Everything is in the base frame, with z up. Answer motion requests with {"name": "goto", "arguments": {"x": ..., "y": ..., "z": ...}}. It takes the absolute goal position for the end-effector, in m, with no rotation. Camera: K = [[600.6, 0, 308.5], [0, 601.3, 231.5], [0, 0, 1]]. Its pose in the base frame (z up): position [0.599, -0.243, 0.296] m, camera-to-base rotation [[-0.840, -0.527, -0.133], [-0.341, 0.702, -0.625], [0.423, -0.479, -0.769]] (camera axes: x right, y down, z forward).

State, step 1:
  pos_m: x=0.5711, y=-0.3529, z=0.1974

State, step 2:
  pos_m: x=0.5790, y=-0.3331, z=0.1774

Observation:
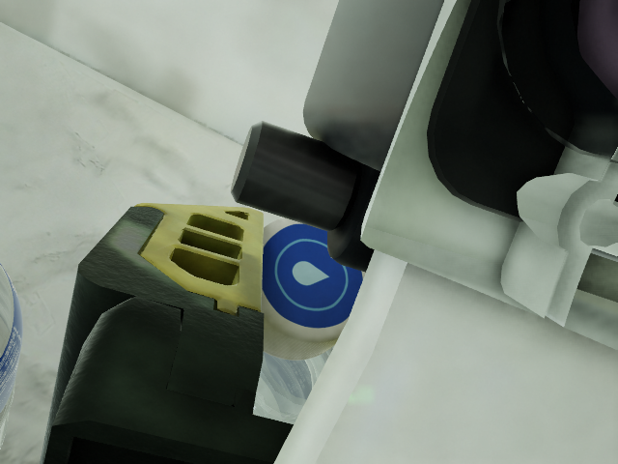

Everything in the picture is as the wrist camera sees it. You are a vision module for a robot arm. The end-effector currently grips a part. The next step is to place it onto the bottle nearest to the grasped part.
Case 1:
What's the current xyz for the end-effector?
x=0.5790, y=-0.3331, z=0.1774
